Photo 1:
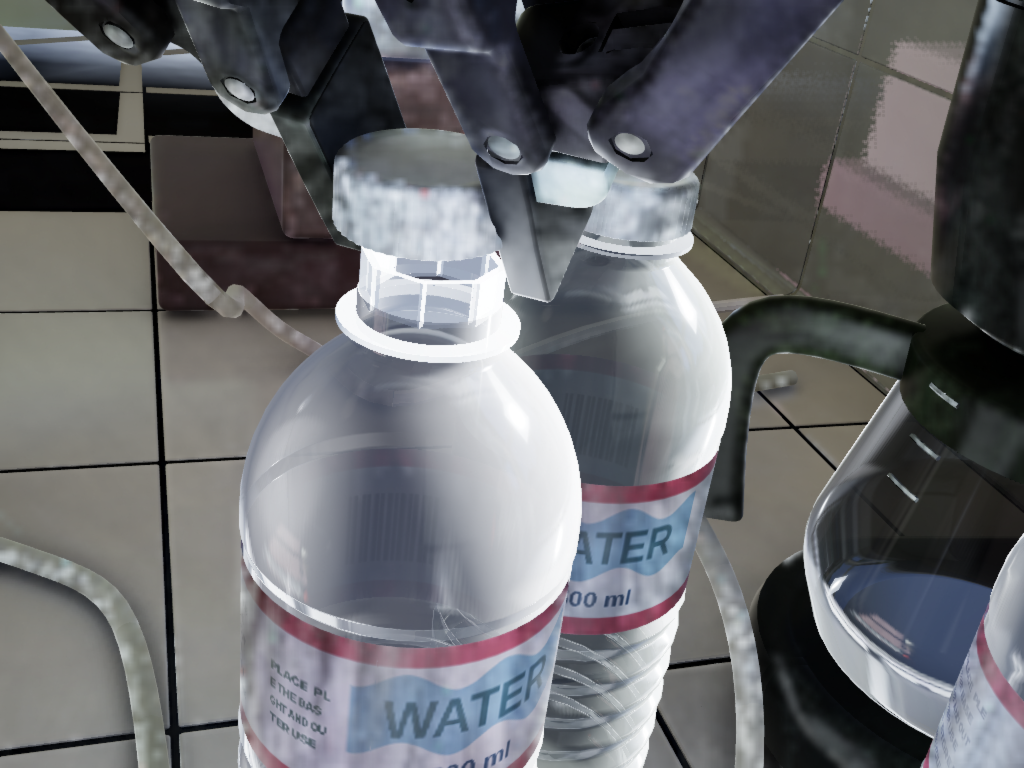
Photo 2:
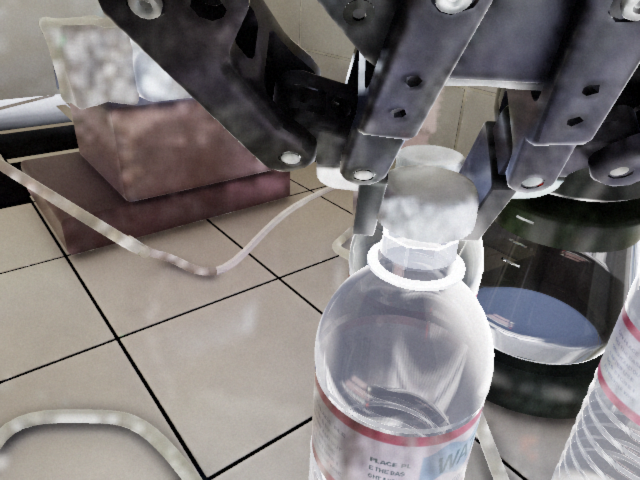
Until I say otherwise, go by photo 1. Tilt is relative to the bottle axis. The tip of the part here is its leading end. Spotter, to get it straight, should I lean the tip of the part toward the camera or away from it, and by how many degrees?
Toward the camera, 3°
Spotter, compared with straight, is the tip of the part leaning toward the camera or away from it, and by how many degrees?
Away from the camera, 3°
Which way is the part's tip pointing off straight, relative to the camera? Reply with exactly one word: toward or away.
away
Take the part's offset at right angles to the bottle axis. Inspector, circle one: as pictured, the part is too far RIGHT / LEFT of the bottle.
Left
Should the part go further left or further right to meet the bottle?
right
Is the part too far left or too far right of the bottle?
left
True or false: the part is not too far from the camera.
True
